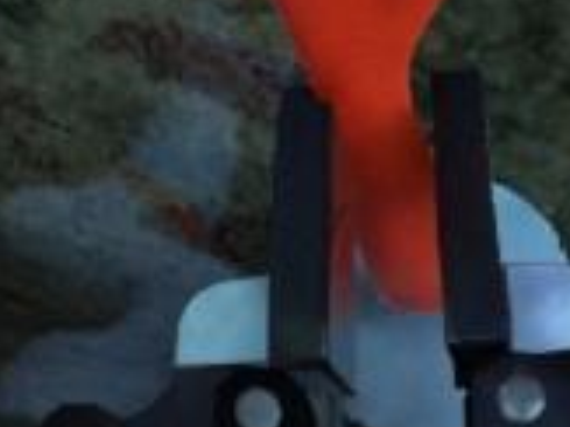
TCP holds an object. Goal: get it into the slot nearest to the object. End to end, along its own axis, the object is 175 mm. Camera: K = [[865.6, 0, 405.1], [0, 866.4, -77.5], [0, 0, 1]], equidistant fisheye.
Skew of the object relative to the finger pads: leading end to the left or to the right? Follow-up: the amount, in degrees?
Right, 2°

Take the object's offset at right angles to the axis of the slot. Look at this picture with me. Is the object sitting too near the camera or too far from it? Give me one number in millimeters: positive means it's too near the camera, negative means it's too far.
+4.6 mm

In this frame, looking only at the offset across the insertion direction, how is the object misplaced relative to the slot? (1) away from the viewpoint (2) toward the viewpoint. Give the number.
2

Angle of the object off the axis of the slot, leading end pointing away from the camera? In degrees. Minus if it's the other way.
-2

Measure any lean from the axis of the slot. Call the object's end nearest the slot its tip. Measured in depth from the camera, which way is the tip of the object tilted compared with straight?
Toward the camera
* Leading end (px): (433, 310)
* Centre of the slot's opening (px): (427, 297)
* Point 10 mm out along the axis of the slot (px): (421, 283)
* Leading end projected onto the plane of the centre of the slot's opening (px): (435, 315)
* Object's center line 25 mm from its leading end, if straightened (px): (418, 273)
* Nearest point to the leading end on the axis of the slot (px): (425, 291)
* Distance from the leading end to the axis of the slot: 4.6 mm
